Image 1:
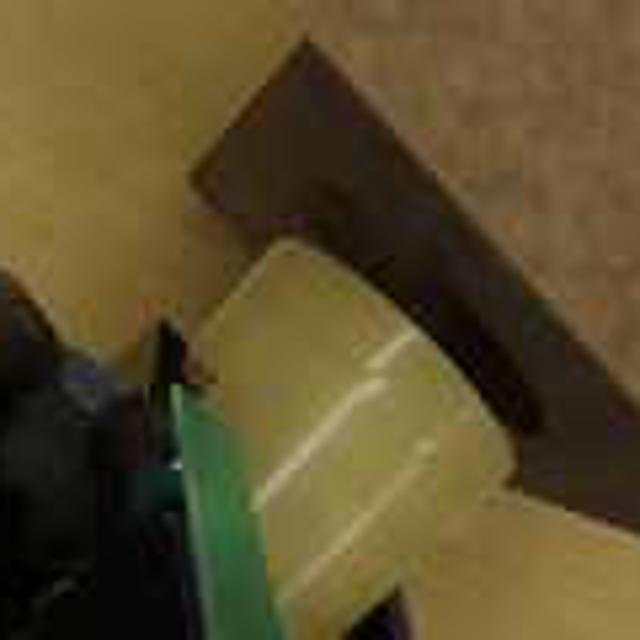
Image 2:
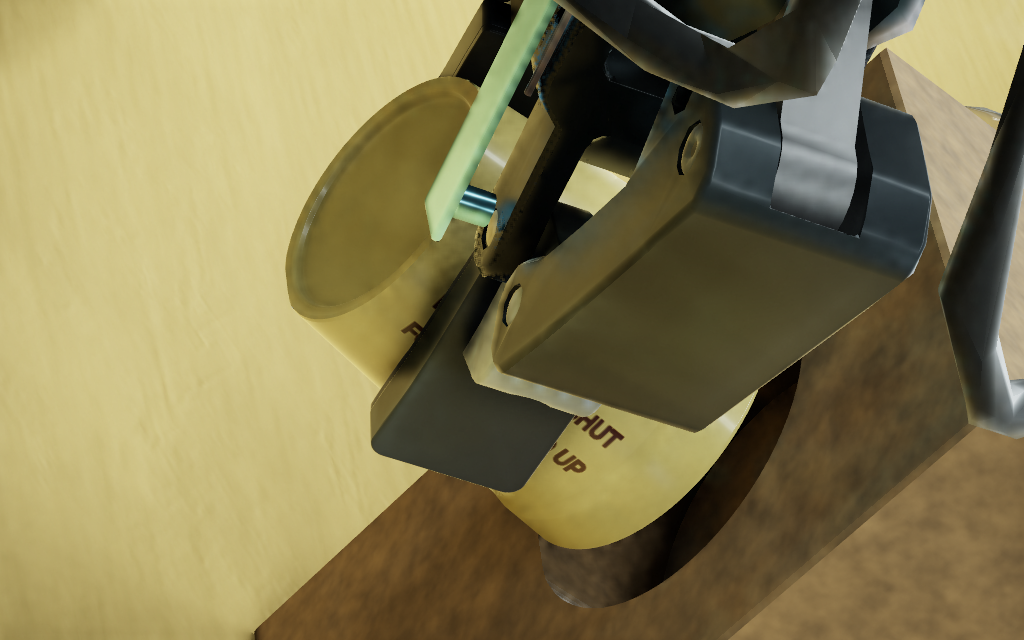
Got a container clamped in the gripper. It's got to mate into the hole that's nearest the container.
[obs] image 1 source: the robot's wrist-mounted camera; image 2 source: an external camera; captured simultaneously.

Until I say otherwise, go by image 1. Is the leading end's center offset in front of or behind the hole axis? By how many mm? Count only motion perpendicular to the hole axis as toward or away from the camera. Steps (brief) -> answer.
Image 1: leading end at (390, 355), hole at (413, 306)
Image 2: leading end at (647, 401), hole at (666, 439)
Let g be the gap along the axis, d the offset away from image 1's camera, and s the offset to the right in image 1
s ≈ 2.6 mm
In image 1 it looks 7.1 mm out along the axis: 0.98 g + 0.2 d = 7.1
In image 2 it looks -2.9 mm across the axis (down is positive): 0.96 d + 0.29 s = -2.9
Solving: g = 8.0 mm, d = -3.8 mm
So: in front, 3.8 mm

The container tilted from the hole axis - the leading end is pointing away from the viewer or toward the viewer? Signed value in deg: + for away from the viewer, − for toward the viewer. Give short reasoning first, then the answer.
If it were straight, the container would be seen about 81° from end-on
It's seen about 78° from end-on
Its rear end leans 81 - 78 = 3° toward the viewer, so its leading end points away from the viewer
So: 3

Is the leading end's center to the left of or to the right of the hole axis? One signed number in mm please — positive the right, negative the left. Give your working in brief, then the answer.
Leading end at (390, 355), hole at (413, 306)
Gap along the axis ≈ 8.0 mm
Pushed straight in, it lands at (429, 315)
Its miss has a component of 18.2 px to the right
Scale that way ≈ 7.07 px/mm
Offset = 18.2 / 7.07 = 2.6 mm
So: 2.6

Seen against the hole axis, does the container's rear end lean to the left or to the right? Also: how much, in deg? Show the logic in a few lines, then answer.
Leading end at (390, 355)
20 mm back along its center line: (290, 463)
If it were straight, that would be at (286, 459)
The difference has a component of 4.9 px to the right
At about 7.53 px/mm, that's 4.9 / 7.53 = 0.7 mm
Its rear end leans asin(0.7 / 20) = 2° that way, so its leading end points to the left
So: right, 2 degrees

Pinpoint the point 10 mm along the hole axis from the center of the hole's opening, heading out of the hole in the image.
(364, 355)

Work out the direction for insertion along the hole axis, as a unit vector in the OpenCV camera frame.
[0.71, -0.63, 0.30]

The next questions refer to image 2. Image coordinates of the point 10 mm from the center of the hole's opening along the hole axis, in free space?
(614, 404)

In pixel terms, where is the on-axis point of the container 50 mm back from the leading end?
(386, 210)

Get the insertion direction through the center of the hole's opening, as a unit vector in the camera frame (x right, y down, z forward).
[0.74, 0.49, 0.47]

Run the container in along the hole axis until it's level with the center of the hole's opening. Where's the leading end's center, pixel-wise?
(689, 429)

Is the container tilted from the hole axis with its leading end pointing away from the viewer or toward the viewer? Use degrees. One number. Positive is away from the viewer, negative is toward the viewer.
3
